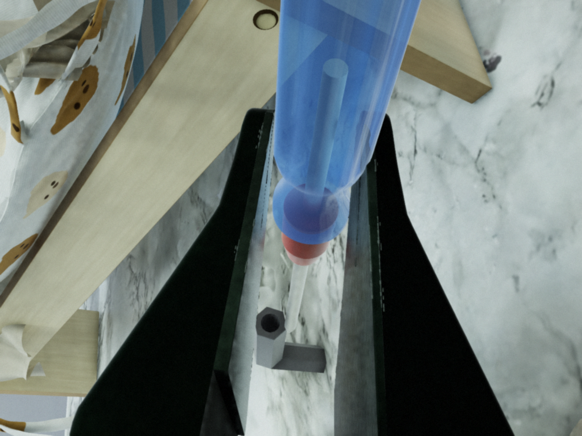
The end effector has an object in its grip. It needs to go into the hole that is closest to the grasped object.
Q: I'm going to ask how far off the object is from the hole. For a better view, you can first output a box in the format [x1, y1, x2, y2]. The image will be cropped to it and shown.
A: [230, 290, 330, 390]
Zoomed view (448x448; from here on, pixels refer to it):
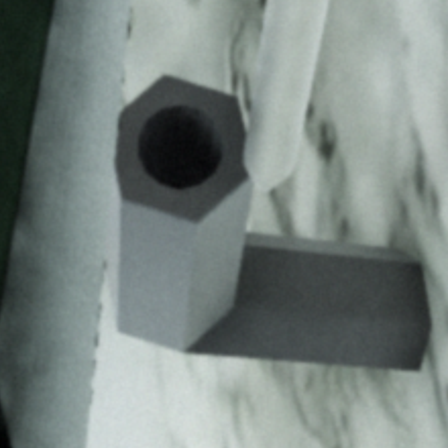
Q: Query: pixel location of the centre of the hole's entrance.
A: (180, 146)
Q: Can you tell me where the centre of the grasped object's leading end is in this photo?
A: (264, 184)
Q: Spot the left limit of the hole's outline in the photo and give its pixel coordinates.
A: (137, 141)
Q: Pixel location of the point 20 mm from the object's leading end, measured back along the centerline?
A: (276, 117)
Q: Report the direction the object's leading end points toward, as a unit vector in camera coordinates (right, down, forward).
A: [-0.05, 0.46, 0.89]
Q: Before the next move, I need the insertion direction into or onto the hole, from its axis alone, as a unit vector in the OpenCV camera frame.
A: [-0.06, 0.46, 0.88]
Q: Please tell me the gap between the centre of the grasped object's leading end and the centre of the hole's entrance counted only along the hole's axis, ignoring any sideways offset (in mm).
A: 2
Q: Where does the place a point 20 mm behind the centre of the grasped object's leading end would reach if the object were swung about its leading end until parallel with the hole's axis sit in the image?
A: (277, 116)
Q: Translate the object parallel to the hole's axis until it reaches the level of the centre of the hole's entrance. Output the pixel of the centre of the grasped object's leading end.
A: (263, 191)
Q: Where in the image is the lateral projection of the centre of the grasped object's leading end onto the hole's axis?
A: (180, 139)
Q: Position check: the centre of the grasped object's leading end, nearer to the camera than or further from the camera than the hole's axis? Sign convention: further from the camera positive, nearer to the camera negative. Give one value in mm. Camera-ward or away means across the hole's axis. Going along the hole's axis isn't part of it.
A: -3
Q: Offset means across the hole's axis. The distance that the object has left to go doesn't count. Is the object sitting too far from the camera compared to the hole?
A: No
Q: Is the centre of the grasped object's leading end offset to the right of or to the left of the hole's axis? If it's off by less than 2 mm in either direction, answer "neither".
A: right
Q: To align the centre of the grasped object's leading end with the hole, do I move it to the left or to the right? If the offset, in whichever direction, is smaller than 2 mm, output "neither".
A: left
